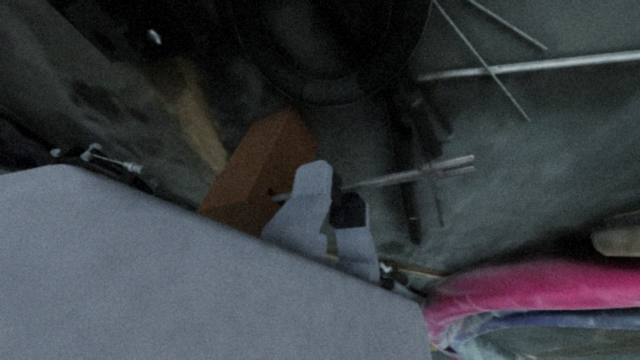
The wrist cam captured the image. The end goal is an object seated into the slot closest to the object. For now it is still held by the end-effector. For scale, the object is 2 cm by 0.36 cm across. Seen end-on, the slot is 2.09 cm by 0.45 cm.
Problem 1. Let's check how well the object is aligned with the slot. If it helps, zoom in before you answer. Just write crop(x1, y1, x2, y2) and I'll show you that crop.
crop(230, 100, 390, 260)
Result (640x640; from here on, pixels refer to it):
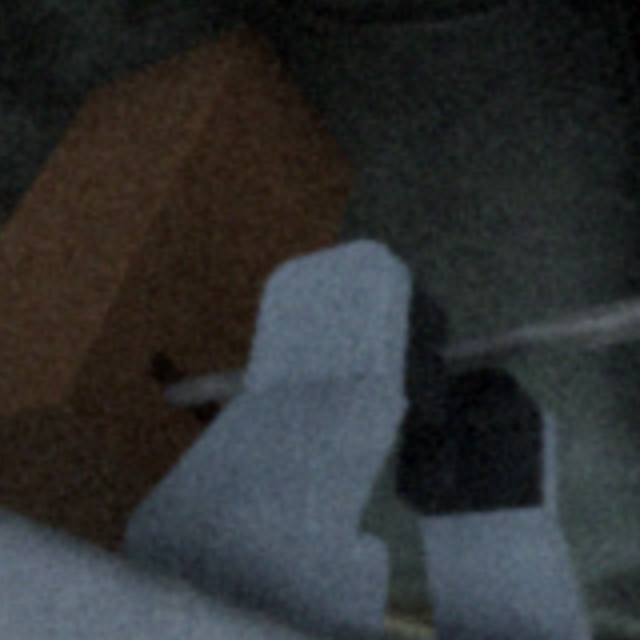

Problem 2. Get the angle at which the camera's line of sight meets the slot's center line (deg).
48

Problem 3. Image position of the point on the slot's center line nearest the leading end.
(197, 399)

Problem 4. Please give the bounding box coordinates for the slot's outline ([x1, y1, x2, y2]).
[148, 353, 235, 444]

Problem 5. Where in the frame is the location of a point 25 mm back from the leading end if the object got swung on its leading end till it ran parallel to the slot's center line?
(341, 378)

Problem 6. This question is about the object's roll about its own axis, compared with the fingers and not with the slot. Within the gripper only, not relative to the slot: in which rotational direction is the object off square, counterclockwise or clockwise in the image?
Counterclockwise

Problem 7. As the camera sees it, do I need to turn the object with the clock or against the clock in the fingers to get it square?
with

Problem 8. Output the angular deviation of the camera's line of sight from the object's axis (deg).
50

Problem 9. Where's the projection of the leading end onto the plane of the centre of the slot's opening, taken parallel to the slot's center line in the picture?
(202, 405)

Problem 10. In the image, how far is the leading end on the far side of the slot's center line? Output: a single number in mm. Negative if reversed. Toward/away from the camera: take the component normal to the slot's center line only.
2

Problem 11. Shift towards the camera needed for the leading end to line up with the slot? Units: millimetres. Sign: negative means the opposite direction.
2

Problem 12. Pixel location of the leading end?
(205, 404)

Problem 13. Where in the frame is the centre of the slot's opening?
(194, 400)

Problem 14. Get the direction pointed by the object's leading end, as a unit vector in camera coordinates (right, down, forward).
[-0.84, 0.20, 0.50]

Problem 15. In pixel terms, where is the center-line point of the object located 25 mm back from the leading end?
(342, 377)

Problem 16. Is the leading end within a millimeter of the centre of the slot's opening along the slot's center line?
Yes

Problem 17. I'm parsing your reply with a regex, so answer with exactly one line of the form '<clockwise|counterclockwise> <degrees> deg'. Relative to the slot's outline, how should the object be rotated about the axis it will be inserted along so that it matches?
clockwise 27 deg

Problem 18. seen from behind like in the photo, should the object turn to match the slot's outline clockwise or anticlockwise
clockwise
